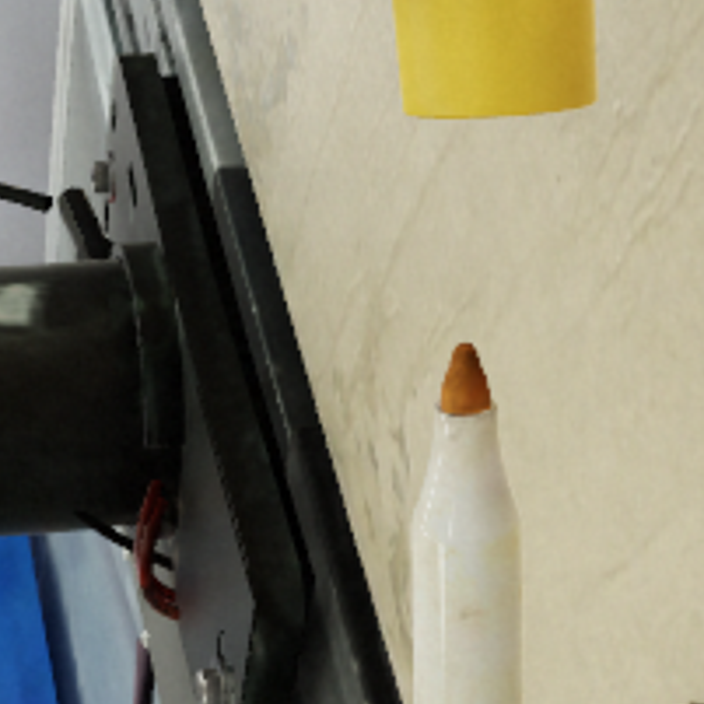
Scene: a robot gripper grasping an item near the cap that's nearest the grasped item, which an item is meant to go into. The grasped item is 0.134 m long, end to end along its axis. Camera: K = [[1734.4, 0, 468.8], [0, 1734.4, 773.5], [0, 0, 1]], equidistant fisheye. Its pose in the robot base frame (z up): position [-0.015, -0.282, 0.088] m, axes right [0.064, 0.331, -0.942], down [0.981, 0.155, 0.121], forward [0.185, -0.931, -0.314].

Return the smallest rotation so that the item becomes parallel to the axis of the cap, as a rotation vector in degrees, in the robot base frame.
[1, 1, 6]

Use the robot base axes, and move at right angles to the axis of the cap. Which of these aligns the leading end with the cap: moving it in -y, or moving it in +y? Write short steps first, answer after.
Move right ≈ 3.2 mm, along [-0.01, 0.35, -0.94]
Move away from the camera ≈ -17.4 mm, along [-0.30, -0.90, -0.33]
y: 3.2 × 0.35 + -17.4 × -0.9 = 16.8 mm
So: +y

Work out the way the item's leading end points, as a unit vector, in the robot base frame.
[-0.92, 0.38, 0.08]

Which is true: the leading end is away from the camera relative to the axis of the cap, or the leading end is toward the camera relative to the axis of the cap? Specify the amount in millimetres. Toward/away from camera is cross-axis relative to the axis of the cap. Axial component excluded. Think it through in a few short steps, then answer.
Leading end at (465, 343), cap at (500, 106)
Gap along the axis ≈ 17.9 mm
Pushed straight in, it lands at (445, 82)
Its miss has a component of 27.7 px away from the camera
Scale that way ≈ 1.59 px/mm
Offset = 27.7 / 1.59 = 17.4 mm
So: Away, 17.4 mm

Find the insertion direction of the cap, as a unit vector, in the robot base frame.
[-0.95, 0.28, 0.11]

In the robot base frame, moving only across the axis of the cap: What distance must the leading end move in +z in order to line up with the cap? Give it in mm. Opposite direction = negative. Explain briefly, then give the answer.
Move right ≈ 3.2 mm, along [-0.01, 0.35, -0.94]
Move away from the camera ≈ -17.4 mm, along [-0.30, -0.90, -0.33]
z: 3.2 × -0.94 + -17.4 × -0.33 = 2.7 mm
So: +2.7

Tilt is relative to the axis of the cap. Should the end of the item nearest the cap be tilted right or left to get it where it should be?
left

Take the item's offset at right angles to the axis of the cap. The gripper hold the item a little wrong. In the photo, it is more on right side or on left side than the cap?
Left side

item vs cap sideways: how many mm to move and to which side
3.2 mm, right
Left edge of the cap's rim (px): (415, 112)
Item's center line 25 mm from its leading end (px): (469, 662)
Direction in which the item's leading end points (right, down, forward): [-0.01, -0.83, -0.55]
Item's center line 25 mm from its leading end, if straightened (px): (490, 676)
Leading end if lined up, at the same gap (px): (521, 411)
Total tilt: 6°
